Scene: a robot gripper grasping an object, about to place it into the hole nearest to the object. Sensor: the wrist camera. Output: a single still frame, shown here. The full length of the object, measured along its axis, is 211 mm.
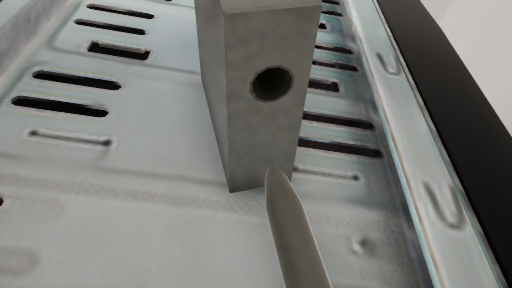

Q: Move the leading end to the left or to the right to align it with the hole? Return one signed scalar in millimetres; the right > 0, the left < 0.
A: 5.3
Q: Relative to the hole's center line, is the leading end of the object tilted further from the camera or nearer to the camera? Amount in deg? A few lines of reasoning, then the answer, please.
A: Leading end at (271,167)
10 mm back along its center line: (285,214)
If it were straight, that would be at (290,220)
The difference has a component of 6.2 px nearer to the camera
At about 3.39 px/mm, that's 6.2 / 3.39 = 1.8 mm
Its back end leans asin(1.8 / 10) = 10° that way, so its leading end points further from the camera
Final answer: 10 degrees further
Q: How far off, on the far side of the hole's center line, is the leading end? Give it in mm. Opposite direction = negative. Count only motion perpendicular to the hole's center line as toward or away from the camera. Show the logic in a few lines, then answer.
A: Leading end at (271,167), hole at (272,84)
Gap along the axis ≈ 14.4 mm
Pushed straight in, it lands at (250,109)
Its miss has a component of 14.4 px further from the camera
Scale that way ≈ 4.01 px/mm
Offset = 14.4 / 4.01 = 3.6 mm
Final answer: 3.6
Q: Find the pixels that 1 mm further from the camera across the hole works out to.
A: 4.2
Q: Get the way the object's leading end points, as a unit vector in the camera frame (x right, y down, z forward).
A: [-0.16, -0.61, 0.77]
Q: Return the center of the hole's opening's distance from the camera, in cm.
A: 6.6 cm
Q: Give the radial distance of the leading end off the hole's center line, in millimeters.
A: 6.4
